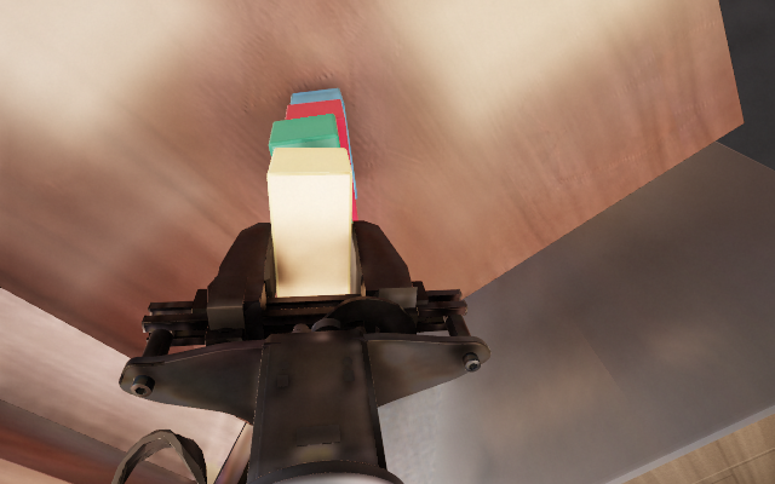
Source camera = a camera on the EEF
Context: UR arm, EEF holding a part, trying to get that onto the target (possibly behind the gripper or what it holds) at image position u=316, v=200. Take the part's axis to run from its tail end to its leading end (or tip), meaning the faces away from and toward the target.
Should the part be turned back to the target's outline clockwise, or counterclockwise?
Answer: counterclockwise
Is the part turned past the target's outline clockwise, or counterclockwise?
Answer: clockwise
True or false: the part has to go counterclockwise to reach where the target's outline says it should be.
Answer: True.
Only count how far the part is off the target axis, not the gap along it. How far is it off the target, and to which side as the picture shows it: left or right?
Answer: 1.7 mm to the left
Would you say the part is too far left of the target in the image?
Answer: Yes
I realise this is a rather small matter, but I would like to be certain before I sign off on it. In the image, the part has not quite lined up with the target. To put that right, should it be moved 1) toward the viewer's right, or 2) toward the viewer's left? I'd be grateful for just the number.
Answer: 1
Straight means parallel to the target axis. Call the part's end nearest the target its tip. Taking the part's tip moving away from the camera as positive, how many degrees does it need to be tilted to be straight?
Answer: -5.5°
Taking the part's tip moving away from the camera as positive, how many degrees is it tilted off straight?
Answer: 5.5°
